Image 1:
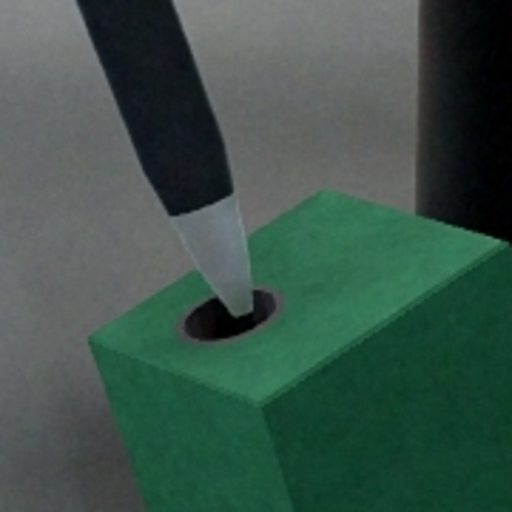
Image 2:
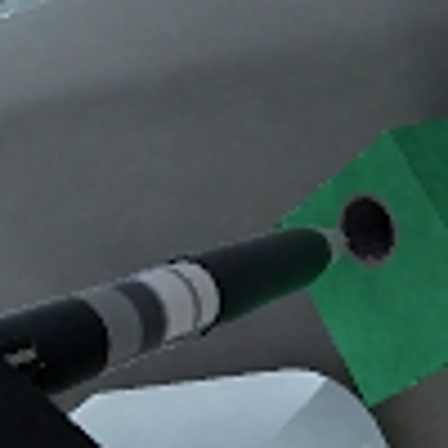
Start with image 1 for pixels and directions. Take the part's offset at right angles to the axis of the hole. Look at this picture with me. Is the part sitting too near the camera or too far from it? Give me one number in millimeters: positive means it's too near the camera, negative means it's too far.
+4.6 mm

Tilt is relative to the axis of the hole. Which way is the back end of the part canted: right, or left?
It's canted left.

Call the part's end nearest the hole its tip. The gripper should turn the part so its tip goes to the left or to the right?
So the tip goes to the left.

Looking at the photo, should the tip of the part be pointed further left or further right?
It should be pointed further left.

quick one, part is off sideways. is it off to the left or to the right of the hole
to the right

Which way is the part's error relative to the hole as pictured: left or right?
Right

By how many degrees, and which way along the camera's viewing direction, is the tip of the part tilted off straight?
17° toward the camera

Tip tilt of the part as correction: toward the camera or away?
As correction, the tip should be tilted 17° away from the camera.
